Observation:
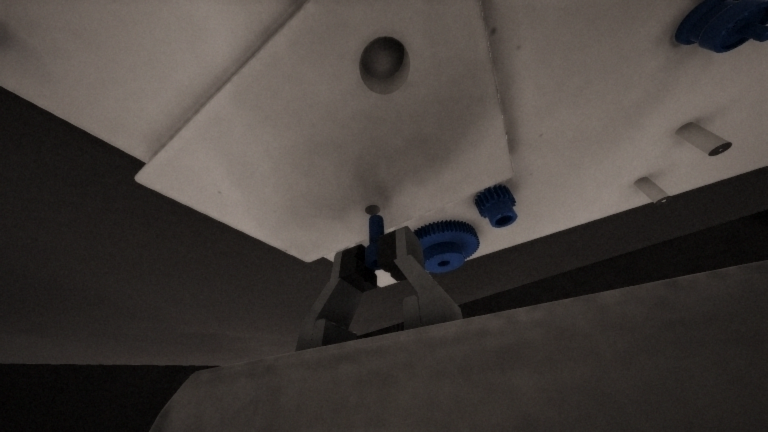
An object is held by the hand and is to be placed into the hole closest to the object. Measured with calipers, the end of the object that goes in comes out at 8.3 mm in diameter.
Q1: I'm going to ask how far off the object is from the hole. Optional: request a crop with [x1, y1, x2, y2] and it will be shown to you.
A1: [320, 180, 420, 280]
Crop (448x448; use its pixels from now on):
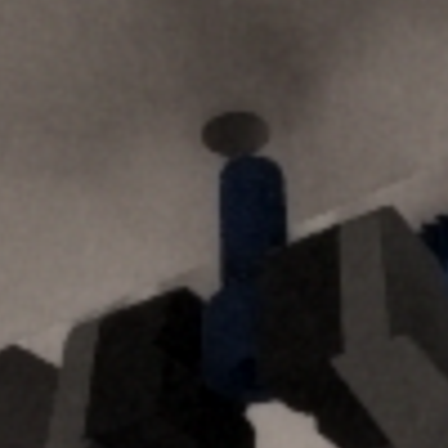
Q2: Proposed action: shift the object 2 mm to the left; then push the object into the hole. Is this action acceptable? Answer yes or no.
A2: No. Swing the object's back end 4.4 deg further from the camera, pivoting on its leading end. Then make that move, and guide it straight in.
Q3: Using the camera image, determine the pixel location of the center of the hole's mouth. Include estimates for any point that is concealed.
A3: [236, 135]
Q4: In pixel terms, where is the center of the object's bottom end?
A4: [251, 176]
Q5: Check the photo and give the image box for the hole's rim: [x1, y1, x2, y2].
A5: [202, 113, 270, 157]
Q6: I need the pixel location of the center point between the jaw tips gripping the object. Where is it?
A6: [257, 285]
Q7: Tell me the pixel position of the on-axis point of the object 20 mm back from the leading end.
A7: [259, 307]
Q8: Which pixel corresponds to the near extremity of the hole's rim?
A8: [234, 113]
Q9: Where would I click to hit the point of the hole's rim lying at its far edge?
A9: [238, 157]
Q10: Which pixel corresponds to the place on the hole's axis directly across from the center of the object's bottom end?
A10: [239, 176]
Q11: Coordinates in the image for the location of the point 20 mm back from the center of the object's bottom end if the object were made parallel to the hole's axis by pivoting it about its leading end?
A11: [262, 314]
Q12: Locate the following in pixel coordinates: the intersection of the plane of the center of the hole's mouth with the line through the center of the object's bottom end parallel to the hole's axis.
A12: [248, 135]
